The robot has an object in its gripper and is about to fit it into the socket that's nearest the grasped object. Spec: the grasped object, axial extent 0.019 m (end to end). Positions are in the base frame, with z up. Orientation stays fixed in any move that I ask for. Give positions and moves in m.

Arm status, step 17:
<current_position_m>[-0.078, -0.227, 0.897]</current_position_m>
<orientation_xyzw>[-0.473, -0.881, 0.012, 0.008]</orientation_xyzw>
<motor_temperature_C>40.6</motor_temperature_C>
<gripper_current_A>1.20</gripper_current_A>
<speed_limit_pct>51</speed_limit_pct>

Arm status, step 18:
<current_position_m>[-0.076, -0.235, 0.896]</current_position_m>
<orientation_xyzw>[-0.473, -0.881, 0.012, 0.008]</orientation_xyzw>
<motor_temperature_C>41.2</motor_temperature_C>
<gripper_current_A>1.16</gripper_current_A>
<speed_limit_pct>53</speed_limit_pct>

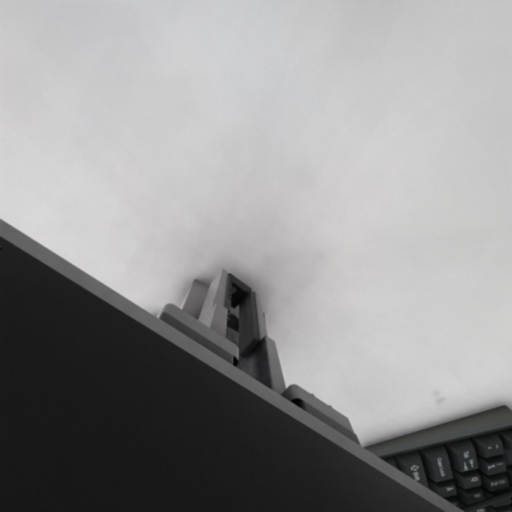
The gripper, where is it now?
[-0.076, -0.235, 0.896]
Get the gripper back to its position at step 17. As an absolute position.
[-0.078, -0.227, 0.897]
